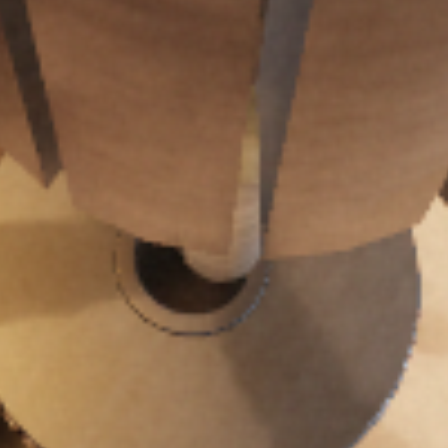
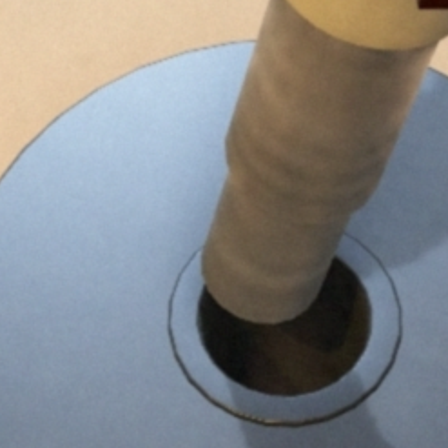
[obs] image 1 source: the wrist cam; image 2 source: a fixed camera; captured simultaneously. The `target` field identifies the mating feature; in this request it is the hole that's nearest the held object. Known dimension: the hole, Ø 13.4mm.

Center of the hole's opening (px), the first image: (192, 257)
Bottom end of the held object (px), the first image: (221, 240)
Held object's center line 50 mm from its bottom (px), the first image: (236, 84)
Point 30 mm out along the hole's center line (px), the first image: (205, 127)
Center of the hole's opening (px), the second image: (284, 317)
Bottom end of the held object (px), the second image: (259, 274)
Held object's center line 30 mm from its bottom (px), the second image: (332, 76)
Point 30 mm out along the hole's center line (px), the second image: (282, 120)
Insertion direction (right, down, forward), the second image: [0.10, 0.58, 0.81]
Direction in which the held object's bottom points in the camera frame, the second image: [-0.09, 0.57, 0.82]
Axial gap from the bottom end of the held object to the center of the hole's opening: 1.7 mm
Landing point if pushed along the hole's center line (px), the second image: (259, 283)
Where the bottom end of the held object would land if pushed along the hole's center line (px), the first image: (220, 247)
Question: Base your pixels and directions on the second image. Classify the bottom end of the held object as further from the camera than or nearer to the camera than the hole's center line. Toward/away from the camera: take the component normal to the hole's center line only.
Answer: Further
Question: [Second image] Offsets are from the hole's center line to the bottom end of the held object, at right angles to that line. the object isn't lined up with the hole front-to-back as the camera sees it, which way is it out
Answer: back, away from the camera
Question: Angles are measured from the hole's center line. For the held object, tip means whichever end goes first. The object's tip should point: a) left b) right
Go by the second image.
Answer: b
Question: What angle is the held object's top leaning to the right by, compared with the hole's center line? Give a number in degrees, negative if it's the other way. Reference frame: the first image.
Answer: -1
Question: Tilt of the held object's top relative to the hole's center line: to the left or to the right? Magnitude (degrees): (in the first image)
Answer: Left, 1°
